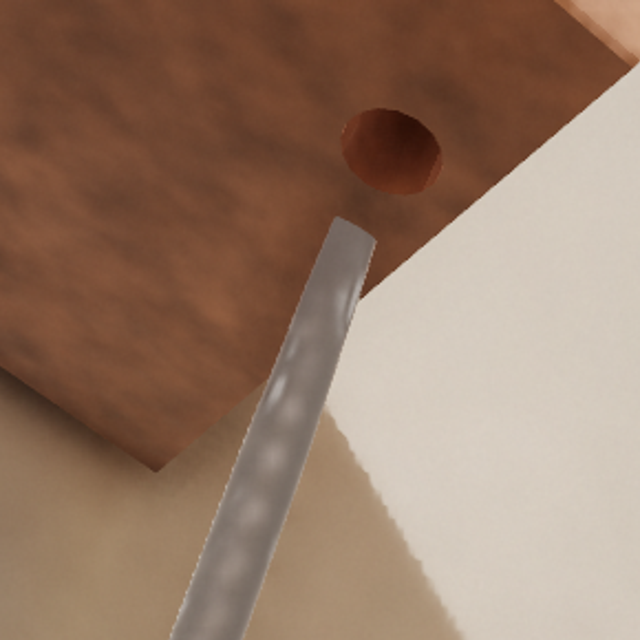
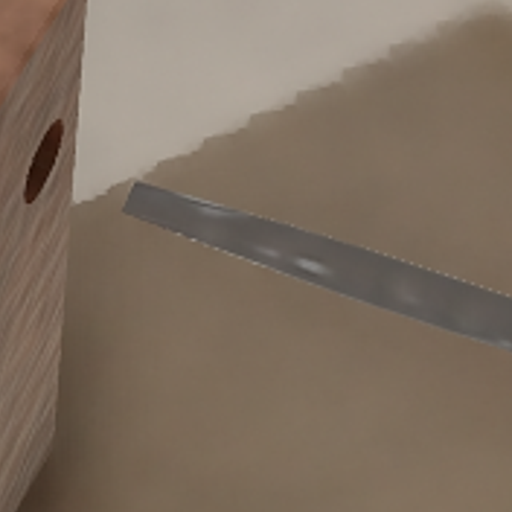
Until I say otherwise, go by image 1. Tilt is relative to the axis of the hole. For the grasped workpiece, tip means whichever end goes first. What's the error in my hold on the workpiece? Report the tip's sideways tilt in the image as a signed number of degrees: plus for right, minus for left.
-3°
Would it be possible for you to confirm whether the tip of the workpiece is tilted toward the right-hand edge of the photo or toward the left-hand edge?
It is tilted toward the left-hand edge.
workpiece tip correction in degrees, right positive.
3
